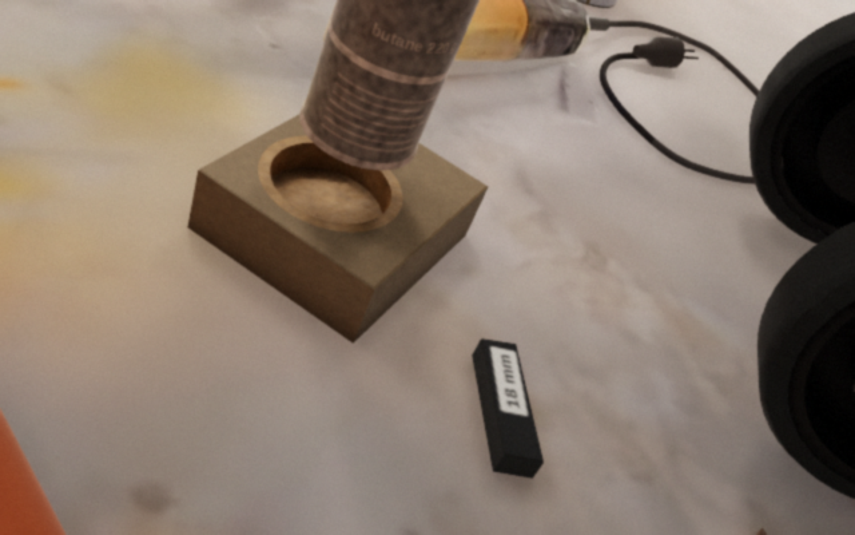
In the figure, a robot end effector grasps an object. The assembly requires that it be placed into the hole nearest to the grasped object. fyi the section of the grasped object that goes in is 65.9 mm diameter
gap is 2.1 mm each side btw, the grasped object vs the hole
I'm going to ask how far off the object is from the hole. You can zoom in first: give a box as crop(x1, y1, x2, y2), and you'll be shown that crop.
crop(130, 0, 500, 370)
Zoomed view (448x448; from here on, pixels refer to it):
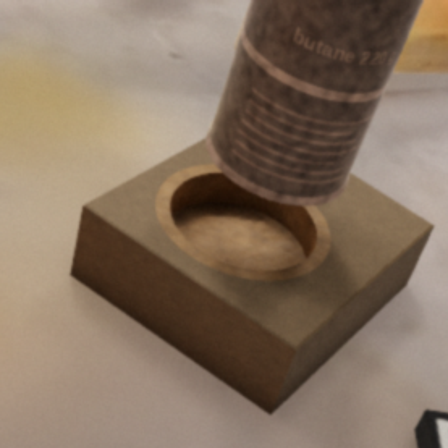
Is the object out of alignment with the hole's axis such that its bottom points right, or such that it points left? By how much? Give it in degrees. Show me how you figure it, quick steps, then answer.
Bottom at (277, 159)
50 mm back along its center line: (312, 64)
If it were straight, that would be at (308, 63)
The difference has a component of 4.2 px right
At about 2.42 px/mm, that's 4.2 / 2.42 = 1.7 mm
Its top leans asin(1.7 / 50) = 2° that way, so its bottom points left
Answer: left, 2°
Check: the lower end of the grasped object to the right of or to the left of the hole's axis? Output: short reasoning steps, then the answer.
Bottom at (277, 159), hole at (245, 219)
Gap along the axis ≈ 35.5 mm
Pushed straight in, it lands at (257, 220)
Its miss has a component of 12.3 px right
Scale that way ≈ 2.16 px/mm
Offset = 12.3 / 2.16 = 5.7 mm
Answer: right
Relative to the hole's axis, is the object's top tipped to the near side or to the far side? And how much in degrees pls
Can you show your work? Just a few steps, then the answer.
Bottom at (277, 159)
50 mm back along its center line: (312, 64)
If it were straight, that would be at (308, 63)
The difference has a component of 0.4 px to the far side
At about 1.14 px/mm, that's 0.4 / 1.14 = 0.4 mm
Its top leans asin(0.4 / 50) = 0° that way
Answer: 0°
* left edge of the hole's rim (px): (172, 195)
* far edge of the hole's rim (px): (258, 178)
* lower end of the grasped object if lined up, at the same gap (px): (264, 158)
